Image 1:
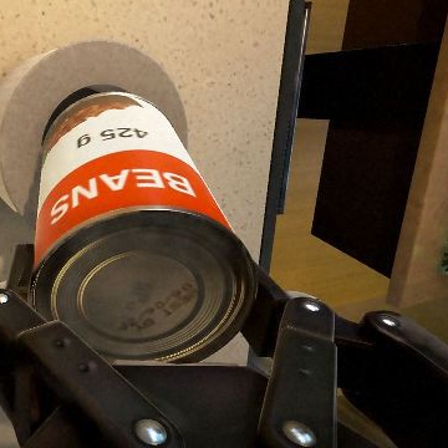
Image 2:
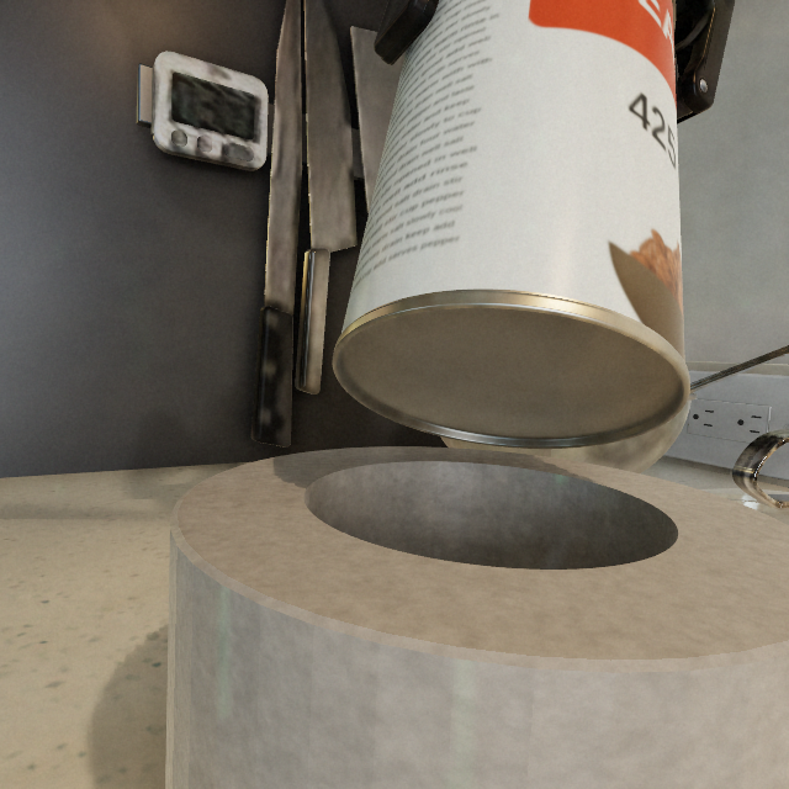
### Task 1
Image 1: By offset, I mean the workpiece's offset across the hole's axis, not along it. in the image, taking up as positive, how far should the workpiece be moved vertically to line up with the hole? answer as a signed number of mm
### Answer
+3.8 mm
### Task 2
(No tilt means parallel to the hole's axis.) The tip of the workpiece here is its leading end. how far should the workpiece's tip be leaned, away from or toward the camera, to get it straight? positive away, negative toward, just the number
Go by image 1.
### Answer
-15°
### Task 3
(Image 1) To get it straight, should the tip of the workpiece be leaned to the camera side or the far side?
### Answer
Lean it 15° to the camera side.
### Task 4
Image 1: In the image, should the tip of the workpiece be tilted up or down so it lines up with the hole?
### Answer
down
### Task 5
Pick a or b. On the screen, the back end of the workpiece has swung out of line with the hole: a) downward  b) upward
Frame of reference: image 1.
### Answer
a
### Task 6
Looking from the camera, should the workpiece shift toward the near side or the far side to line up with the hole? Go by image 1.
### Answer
Far side
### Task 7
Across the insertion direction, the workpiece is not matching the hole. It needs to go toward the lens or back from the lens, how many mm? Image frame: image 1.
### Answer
Back from the lens, 4.4 mm.
